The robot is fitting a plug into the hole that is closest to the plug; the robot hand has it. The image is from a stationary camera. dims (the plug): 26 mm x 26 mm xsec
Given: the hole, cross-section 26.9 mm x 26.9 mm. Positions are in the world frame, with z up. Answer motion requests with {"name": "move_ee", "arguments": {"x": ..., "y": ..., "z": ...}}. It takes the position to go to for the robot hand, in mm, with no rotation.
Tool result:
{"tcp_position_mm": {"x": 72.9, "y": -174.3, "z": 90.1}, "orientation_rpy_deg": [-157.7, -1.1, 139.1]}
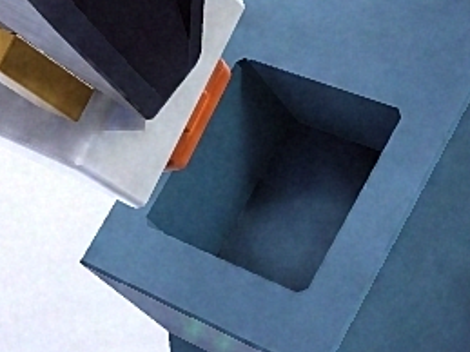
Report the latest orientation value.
[-157.7, -1.1, 139.1]
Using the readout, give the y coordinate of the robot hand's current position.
-174.3 mm
